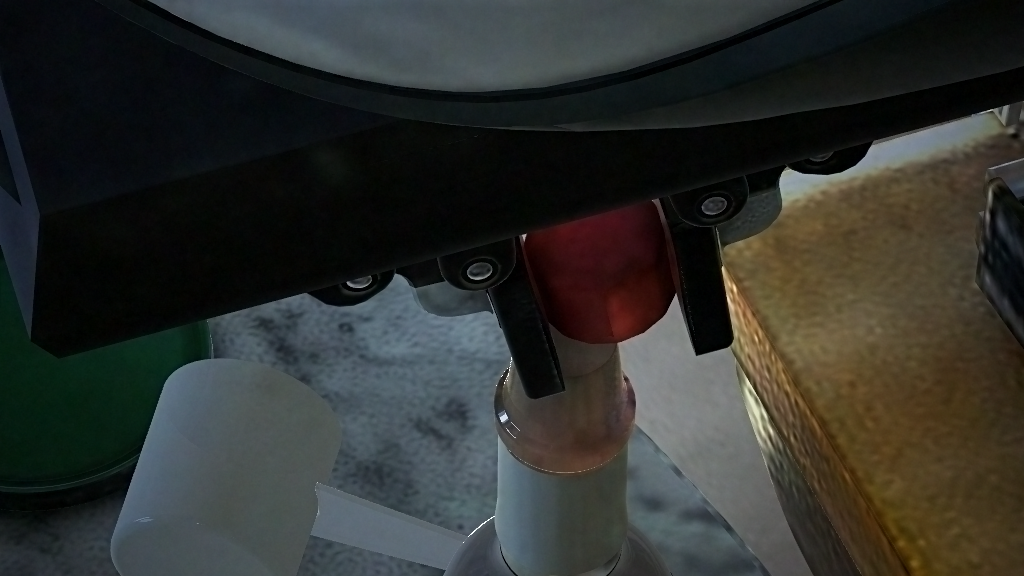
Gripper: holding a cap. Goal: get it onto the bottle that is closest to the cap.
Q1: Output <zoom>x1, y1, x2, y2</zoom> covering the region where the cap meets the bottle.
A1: <zoom>450, 130, 750, 430</zoom>
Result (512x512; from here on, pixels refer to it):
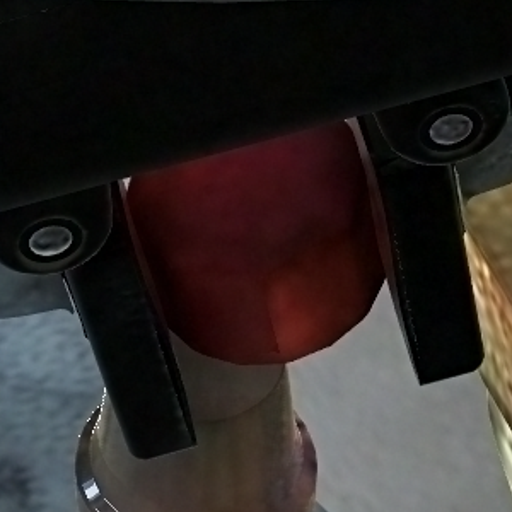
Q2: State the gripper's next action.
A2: Tilt the cap's tail end 11° to the right and 4° further from the camera, pivoting on its lower end. Shift the cap 7 mm to the left and 3 mm further from the camera. Then slide it straight on.
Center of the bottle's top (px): (198, 354)
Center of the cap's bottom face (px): (268, 265)
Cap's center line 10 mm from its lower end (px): (253, 205)
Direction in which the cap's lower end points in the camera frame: [0.18, 0.59, 0.79]
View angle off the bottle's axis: 40°
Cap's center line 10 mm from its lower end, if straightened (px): (272, 199)
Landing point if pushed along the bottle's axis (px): (262, 379)
